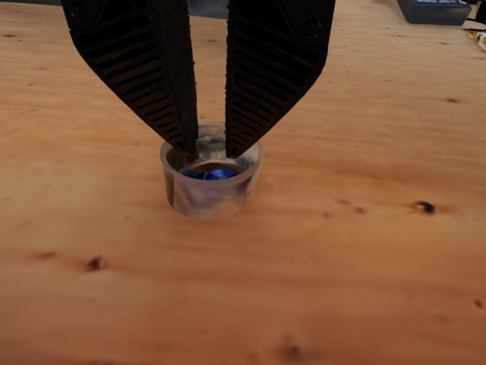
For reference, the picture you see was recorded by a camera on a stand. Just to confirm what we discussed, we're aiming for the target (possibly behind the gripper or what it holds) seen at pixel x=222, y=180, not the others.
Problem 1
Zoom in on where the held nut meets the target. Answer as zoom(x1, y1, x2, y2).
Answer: zoom(140, 100, 260, 220)
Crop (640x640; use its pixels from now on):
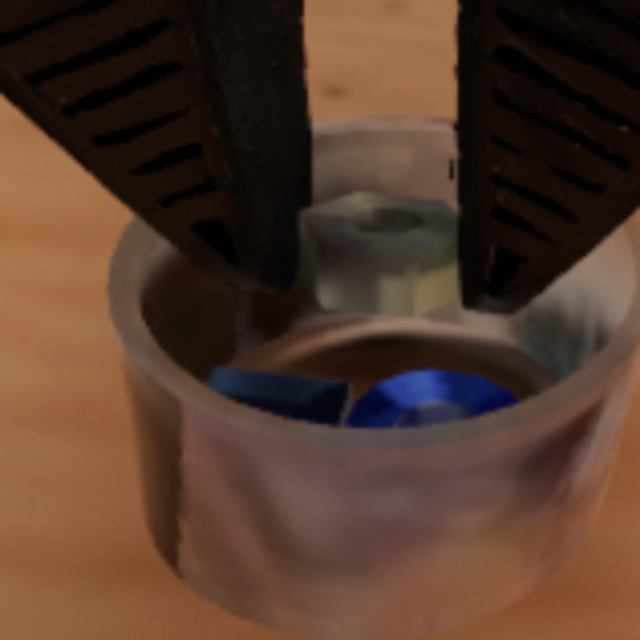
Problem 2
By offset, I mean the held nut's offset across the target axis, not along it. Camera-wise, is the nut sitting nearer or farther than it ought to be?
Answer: nearer
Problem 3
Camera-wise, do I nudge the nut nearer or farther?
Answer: farther
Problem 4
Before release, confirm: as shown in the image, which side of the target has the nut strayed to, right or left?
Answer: Left
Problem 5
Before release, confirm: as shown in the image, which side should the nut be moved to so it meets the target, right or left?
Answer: Right
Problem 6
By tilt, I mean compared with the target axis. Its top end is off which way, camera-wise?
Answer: Away from the camera.
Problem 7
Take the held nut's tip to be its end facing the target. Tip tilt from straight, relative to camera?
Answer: 16° toward the camera.
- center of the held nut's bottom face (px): (384, 284)
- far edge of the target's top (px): (439, 368)
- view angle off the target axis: 48 degrees
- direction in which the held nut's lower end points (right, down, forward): [-0.06, 0.89, 0.44]
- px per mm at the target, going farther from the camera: 8.1
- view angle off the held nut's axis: 68 degrees
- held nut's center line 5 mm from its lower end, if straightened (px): (384, 229)
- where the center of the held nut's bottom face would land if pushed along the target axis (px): (386, 470)
